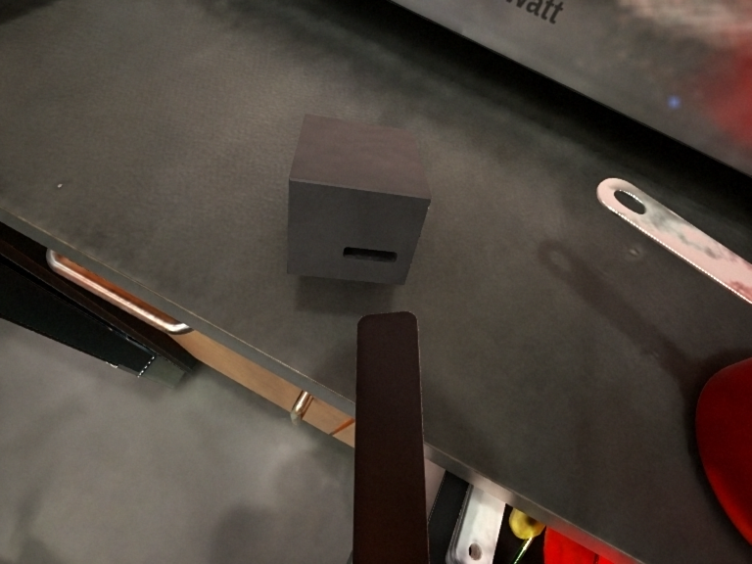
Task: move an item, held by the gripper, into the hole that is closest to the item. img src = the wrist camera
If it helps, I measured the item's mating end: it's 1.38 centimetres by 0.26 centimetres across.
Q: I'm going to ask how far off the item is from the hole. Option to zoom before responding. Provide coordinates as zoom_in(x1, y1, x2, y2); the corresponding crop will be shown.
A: zoom_in(180, 110, 560, 490)
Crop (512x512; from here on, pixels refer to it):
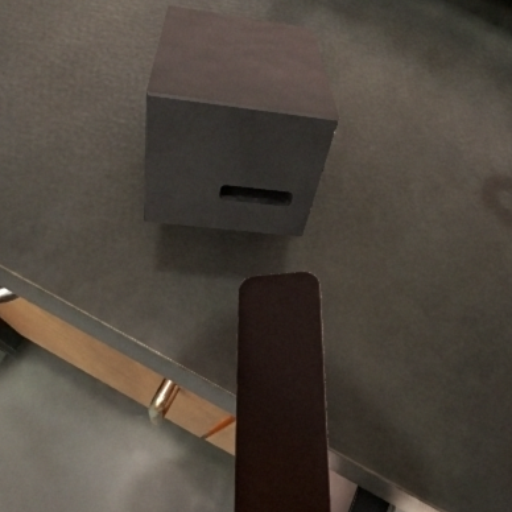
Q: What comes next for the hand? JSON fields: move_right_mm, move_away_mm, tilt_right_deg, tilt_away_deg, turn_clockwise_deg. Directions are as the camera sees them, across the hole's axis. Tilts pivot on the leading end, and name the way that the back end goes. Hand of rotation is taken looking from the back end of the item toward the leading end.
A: {"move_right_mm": -3.1, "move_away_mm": 0.8, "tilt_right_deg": 3, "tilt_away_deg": 1, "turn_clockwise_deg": 18}
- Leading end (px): (279, 276)
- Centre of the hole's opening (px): (256, 195)
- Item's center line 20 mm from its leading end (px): (280, 379)
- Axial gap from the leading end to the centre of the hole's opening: 23 mm
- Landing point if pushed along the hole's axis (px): (271, 191)
